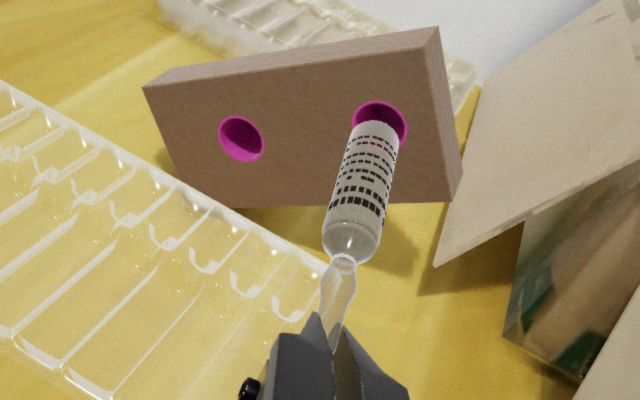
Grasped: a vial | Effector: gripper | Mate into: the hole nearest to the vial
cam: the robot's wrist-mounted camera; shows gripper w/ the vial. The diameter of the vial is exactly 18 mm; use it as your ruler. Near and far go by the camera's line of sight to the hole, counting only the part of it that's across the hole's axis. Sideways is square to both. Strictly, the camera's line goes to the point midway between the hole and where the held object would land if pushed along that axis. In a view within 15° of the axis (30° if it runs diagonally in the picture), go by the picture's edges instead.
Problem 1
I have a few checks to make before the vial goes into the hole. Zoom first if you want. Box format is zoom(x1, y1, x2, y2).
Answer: zoom(230, 60, 440, 270)
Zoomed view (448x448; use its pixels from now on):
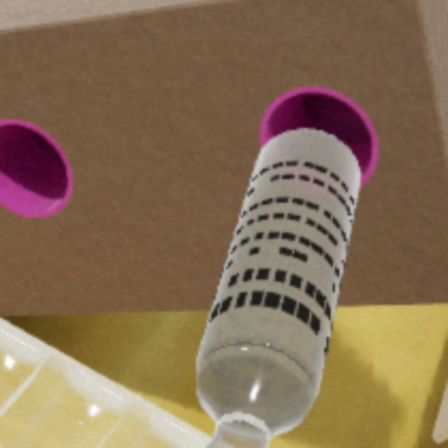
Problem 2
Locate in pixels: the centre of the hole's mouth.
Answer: (318, 144)
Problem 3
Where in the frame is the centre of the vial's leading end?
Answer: (309, 168)
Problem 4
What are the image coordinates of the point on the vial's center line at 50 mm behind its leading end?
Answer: (257, 376)
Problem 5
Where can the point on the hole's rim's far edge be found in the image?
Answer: (292, 183)
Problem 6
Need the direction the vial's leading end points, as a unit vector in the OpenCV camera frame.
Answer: [0.21, -0.66, 0.72]
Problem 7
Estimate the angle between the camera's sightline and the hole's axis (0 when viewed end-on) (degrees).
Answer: 31.0 degrees
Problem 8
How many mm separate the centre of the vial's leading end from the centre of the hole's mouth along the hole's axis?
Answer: 5 mm
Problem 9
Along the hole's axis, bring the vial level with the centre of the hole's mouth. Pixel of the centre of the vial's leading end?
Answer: (317, 156)
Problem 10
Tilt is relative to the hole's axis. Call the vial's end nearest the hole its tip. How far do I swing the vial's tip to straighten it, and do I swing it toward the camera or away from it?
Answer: 3.2°, away from the camera
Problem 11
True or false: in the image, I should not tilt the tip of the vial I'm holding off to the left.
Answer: True
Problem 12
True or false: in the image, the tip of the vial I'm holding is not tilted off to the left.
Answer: False
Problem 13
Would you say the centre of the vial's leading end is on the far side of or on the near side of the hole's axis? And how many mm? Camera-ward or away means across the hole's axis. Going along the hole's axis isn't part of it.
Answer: far side, 2 mm
